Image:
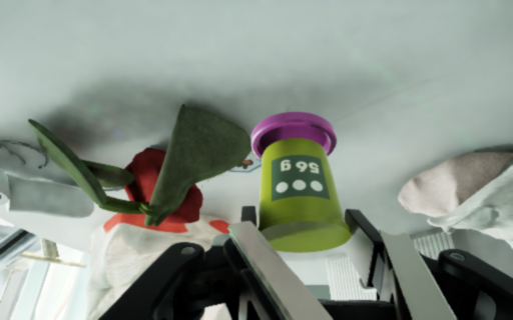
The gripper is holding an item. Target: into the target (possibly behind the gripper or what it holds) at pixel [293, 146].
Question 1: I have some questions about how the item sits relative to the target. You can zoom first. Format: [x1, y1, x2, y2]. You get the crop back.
[210, 90, 410, 290]
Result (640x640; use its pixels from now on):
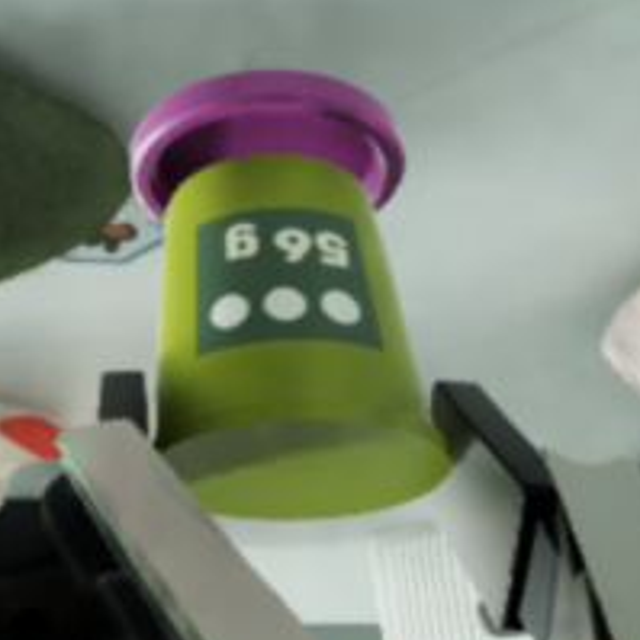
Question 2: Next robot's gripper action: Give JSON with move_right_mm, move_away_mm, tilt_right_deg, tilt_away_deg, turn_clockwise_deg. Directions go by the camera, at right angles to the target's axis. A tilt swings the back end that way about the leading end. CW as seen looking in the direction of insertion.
{"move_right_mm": 0.1, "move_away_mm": -0.3, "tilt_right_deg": -1, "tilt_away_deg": 2, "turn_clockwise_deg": 0}
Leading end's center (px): (267, 211)
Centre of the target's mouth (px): (266, 182)
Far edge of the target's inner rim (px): (269, 239)
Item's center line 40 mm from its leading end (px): (280, 419)
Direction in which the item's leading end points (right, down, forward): [0.01, -0.84, 0.54]
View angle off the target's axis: 57 deg
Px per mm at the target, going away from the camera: 2.9
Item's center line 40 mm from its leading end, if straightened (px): (275, 423)
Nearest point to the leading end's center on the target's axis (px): (267, 210)
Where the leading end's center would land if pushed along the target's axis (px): (266, 182)
